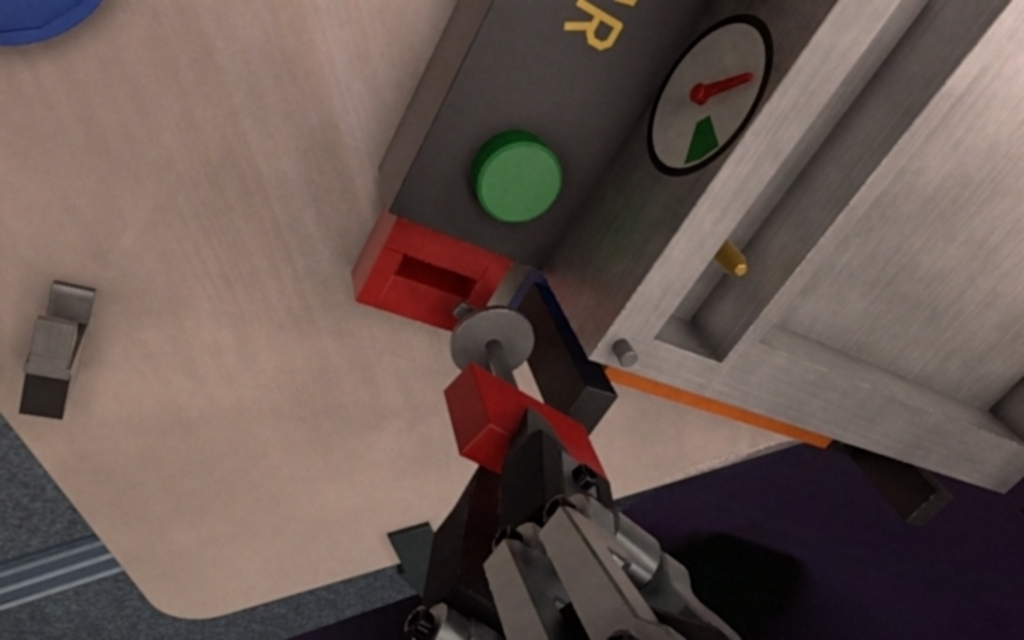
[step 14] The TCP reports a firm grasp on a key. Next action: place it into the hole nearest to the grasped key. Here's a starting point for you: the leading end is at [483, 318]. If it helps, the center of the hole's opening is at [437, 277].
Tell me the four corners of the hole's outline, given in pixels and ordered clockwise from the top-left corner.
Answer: [404, 254], [478, 281], [467, 299], [394, 274]
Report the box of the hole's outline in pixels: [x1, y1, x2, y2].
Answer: [394, 254, 478, 299]
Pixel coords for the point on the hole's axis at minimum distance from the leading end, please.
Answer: [444, 302]
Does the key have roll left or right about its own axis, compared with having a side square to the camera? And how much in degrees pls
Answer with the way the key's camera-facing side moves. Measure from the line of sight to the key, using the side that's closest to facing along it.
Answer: left, 32 degrees
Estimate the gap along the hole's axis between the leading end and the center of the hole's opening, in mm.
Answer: 14.5 mm
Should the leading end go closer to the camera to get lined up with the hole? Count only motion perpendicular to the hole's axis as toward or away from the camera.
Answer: yes
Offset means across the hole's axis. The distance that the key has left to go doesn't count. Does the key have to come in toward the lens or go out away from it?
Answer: in
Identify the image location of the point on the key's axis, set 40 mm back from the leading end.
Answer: [512, 399]
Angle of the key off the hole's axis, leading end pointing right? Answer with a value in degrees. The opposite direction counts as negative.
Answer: 0
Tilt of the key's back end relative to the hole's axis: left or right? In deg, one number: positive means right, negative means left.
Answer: 0
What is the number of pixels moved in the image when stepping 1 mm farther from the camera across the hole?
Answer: 2.6
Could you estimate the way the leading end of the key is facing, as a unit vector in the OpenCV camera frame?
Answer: [-0.24, -0.56, 0.79]
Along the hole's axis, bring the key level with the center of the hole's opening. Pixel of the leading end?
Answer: [473, 293]
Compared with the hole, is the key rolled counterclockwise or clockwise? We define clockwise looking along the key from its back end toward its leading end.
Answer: clockwise
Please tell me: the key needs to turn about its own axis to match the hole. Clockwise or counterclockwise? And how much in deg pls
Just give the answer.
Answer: counterclockwise, 13 degrees
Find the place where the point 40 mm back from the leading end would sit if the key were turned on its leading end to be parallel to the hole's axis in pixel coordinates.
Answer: [513, 399]
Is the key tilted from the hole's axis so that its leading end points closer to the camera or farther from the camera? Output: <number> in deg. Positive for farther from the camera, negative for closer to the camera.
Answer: 0
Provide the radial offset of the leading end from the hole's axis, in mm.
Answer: 14.3 mm
